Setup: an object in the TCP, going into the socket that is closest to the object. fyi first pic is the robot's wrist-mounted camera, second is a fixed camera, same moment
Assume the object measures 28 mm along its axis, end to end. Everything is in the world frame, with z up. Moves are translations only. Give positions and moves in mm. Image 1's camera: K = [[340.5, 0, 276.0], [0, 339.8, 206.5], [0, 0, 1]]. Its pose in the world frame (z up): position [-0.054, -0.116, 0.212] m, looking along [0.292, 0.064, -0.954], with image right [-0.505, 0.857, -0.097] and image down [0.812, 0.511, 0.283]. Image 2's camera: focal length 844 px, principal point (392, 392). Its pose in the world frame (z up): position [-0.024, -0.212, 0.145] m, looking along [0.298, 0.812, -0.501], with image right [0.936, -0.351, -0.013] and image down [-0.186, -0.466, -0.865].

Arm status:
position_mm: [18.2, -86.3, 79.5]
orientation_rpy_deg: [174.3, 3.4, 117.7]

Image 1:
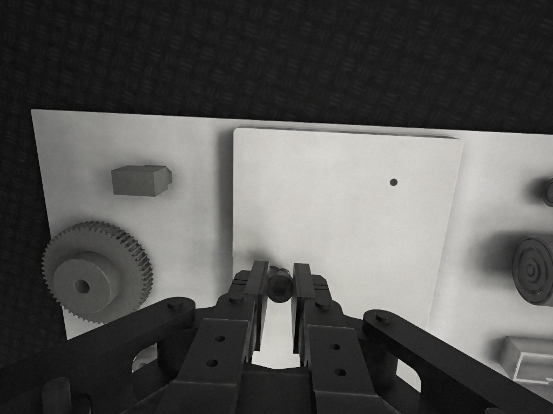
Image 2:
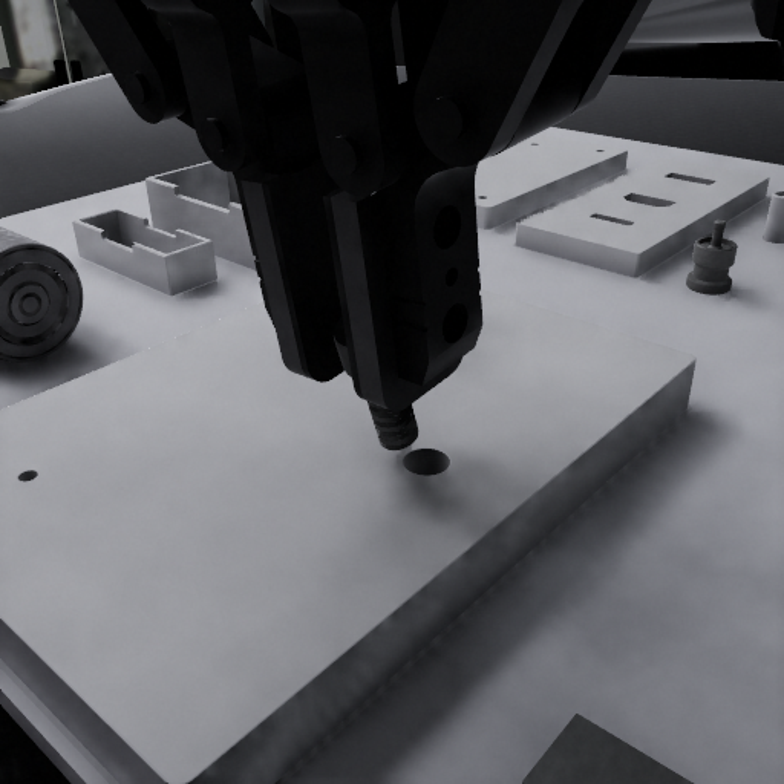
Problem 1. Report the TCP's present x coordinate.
18.2

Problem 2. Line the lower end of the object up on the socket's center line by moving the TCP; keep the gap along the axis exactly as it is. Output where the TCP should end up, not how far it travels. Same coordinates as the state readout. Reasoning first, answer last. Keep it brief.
Now at [18.2, -86.3, 79.5]
Move by [4.0, -4.3, 0.0]
x: 18.2 + 4.0 = 22.2
y: -86.3 - 4.3 = -90.6
z: 79.5 + 0.0 = 79.5
So: [22.2, -90.6, 79.5]
